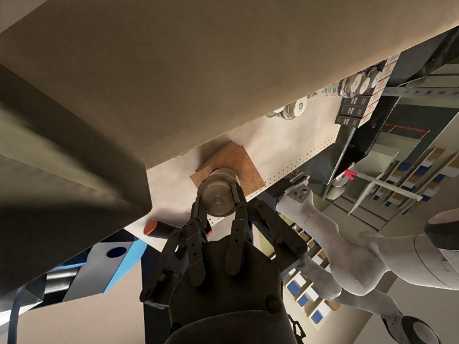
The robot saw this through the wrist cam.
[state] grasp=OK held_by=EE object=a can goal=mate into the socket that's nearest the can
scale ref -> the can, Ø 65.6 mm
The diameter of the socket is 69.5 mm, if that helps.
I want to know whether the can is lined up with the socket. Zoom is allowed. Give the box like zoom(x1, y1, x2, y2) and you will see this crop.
zoom(170, 120, 270, 220)
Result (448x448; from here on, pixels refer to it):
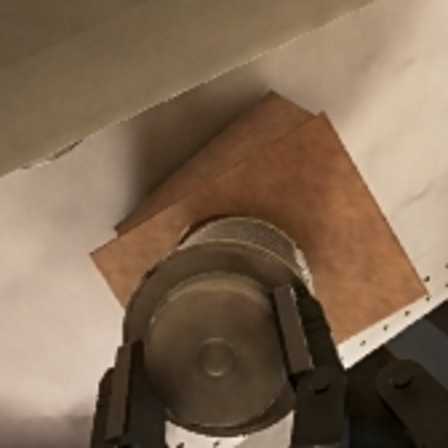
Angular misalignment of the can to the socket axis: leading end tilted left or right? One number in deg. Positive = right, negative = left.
-1
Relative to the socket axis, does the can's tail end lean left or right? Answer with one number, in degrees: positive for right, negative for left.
1
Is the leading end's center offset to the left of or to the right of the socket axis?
Right
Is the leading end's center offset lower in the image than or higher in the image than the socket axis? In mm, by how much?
2 mm higher
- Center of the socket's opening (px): (231,288)
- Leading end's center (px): (241,288)
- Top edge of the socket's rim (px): (230,213)
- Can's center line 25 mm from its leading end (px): (236,301)
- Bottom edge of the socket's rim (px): (231,361)
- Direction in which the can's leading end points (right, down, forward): [0.04, -0.13, 0.99]
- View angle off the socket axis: 14°
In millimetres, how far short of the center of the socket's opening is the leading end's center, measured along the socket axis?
Unclear when looking along the axis: probably 0 to 15 mm. A look from the side would help.
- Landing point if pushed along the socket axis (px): (242,285)
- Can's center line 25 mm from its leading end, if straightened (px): (235,301)
